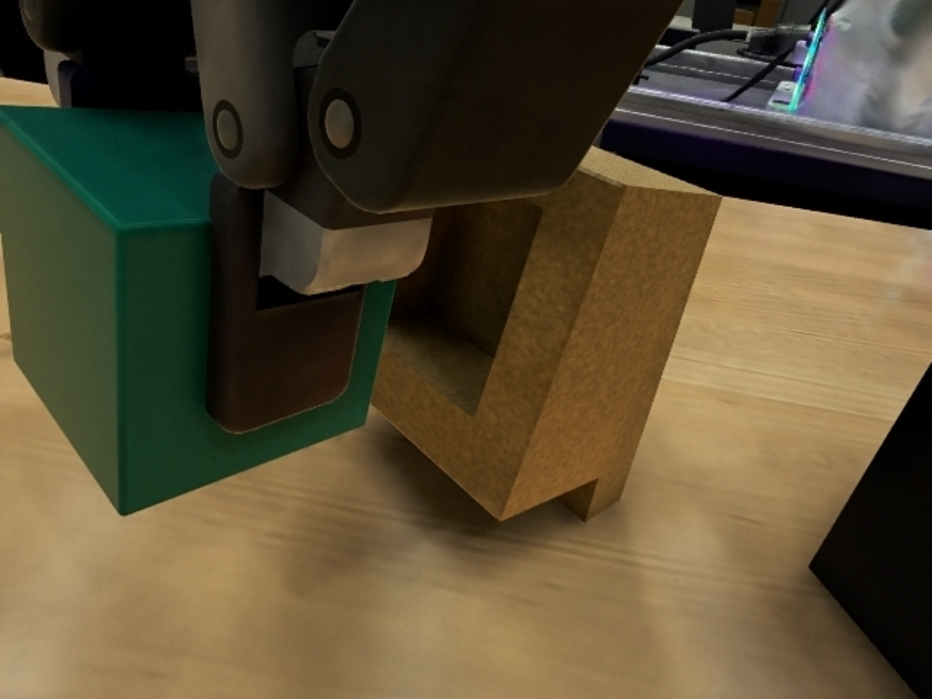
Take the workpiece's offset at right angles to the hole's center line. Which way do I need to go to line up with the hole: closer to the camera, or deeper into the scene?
Closer to the camera.
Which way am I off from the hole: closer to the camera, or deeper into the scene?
Deeper into the scene.
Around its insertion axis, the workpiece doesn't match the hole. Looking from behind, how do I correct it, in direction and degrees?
Counter-clockwise by 3°
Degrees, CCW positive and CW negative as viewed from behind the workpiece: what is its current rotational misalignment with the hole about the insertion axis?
-3°
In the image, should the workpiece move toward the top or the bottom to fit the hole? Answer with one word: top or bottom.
bottom
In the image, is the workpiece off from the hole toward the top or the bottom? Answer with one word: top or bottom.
top
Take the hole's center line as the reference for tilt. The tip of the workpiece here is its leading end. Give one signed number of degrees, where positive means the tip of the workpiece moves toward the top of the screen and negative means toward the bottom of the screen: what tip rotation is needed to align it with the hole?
-6
